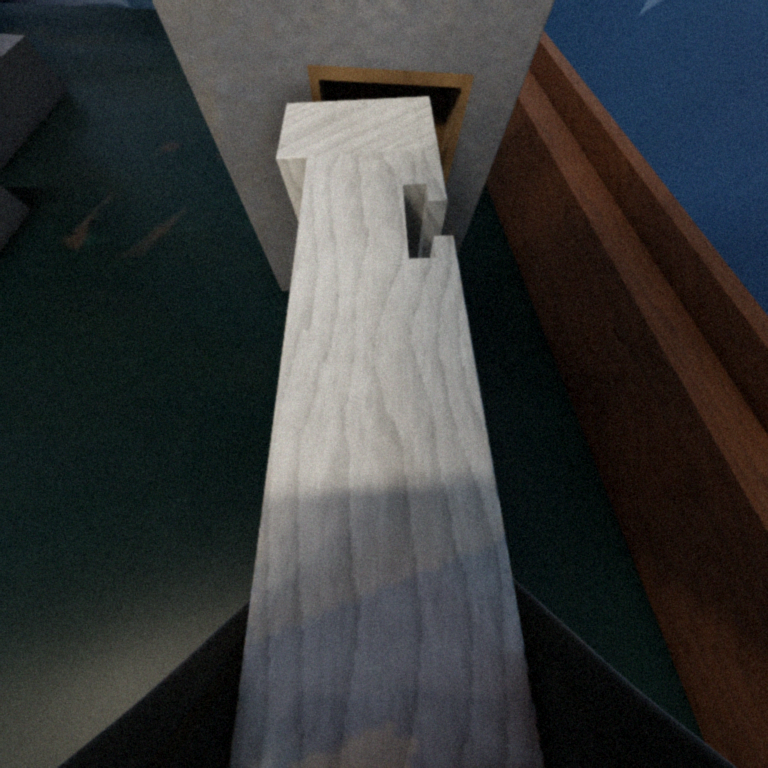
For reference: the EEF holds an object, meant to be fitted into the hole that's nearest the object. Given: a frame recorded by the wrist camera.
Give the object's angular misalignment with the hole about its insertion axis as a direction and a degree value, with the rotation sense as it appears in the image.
anticlockwise 4 deg
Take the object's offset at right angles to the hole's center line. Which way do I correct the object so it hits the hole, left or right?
right
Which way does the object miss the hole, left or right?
left
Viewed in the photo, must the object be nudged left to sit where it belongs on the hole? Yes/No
No
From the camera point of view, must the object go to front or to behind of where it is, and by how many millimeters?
To behind, 1.0 mm
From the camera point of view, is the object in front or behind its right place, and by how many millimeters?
In front, 1.0 mm
